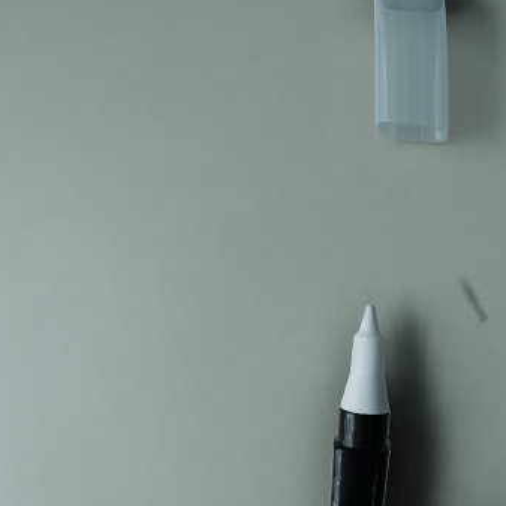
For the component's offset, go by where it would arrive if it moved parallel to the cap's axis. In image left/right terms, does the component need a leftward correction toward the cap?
No

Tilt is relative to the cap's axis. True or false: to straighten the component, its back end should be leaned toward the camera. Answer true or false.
false

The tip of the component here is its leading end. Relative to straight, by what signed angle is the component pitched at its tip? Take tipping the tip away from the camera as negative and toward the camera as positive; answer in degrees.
-4°
